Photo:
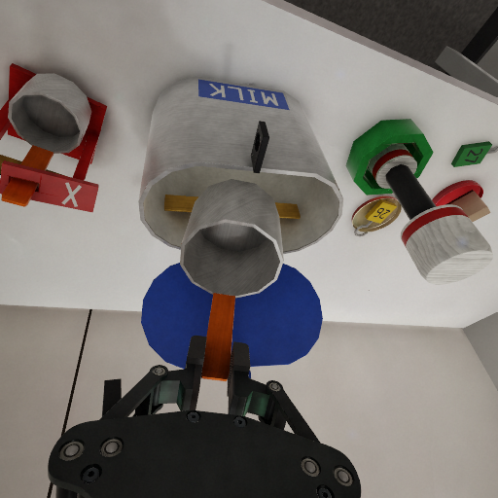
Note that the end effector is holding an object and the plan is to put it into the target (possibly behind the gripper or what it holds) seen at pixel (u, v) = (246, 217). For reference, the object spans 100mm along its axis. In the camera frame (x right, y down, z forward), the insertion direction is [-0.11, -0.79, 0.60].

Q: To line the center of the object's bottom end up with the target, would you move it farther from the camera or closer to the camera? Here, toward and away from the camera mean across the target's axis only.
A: Farther
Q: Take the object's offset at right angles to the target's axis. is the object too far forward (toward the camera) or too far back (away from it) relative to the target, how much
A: too far forward, 11 mm
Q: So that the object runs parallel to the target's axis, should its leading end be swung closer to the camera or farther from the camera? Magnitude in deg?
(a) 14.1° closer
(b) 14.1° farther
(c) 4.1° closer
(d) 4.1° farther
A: a
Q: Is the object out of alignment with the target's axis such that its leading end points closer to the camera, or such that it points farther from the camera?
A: Farther
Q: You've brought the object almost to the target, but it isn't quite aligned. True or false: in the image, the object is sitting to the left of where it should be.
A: True
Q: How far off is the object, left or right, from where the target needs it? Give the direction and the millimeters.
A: 7 mm left
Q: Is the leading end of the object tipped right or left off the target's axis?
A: Right
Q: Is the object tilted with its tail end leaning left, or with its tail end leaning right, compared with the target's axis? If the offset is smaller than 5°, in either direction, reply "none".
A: Left
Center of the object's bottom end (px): (235, 218)
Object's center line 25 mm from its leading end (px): (233, 240)
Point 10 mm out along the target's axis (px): (247, 227)
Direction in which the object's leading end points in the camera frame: [0.02, -0.63, 0.78]
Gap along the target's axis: 10 mm
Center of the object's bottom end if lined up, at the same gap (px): (247, 228)
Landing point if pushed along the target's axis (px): (234, 208)
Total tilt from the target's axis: 15.6°
